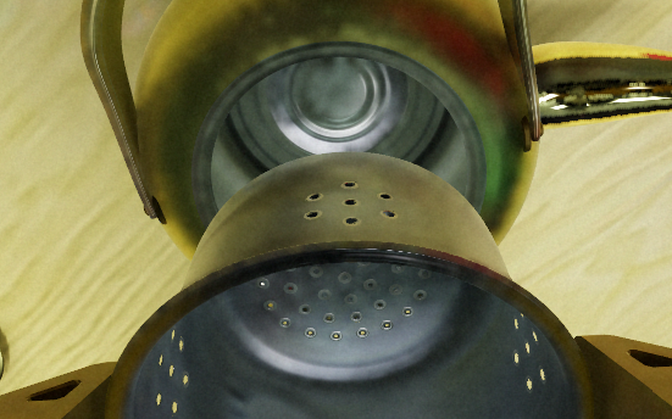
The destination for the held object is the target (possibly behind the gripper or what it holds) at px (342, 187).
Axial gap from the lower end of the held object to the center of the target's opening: 31 mm
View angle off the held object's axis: 37.1°
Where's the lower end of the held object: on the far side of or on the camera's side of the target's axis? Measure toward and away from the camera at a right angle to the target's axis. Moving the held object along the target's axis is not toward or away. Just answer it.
Far side
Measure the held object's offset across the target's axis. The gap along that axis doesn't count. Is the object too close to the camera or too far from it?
Too far
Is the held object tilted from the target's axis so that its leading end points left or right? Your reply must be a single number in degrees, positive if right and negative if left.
-0.1
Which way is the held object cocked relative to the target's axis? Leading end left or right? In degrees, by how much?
0.1° left
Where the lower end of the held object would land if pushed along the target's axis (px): x=343, y=207
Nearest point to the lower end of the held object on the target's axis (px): x=345, y=253
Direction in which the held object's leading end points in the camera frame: [-0.04, -0.44, 0.90]
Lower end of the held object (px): x=346, y=275
